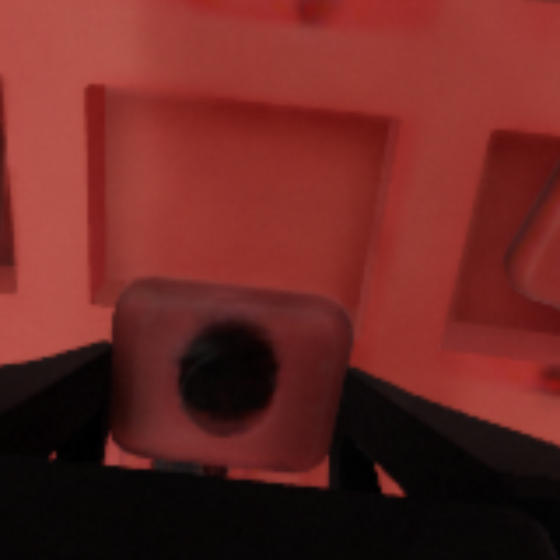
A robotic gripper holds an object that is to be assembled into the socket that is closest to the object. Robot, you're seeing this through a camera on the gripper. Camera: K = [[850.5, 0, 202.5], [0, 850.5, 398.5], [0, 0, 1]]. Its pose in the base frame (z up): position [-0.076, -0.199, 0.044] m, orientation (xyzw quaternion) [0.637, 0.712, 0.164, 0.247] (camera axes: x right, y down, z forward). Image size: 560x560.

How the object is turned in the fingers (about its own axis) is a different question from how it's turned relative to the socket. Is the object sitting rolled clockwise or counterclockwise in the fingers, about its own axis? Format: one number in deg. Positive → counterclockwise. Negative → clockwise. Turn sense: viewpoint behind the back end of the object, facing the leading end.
0

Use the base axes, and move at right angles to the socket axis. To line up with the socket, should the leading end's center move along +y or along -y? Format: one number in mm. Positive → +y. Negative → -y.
-4.3

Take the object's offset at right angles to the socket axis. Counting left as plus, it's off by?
-6.4 mm

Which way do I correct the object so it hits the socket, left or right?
left

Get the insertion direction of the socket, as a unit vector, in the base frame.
[0.00, 0.00, -1.00]

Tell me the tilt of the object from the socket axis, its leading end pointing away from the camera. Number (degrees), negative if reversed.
4

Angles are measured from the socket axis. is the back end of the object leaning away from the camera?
no

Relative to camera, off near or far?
Far

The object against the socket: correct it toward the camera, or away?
toward the camera

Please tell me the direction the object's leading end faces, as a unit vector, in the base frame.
[0.06, -0.09, -0.99]

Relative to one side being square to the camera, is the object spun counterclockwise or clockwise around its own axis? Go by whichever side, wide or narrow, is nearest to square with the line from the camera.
Clockwise

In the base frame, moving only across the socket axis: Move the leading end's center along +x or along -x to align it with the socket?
-x
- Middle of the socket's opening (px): (232, 219)
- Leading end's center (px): (226, 368)
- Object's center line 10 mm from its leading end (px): (225, 396)
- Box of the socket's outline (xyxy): [85, 82, 406, 339]
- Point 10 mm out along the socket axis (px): (226, 238)
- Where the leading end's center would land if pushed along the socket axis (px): (246, 283)
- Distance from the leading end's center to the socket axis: 14.9 mm
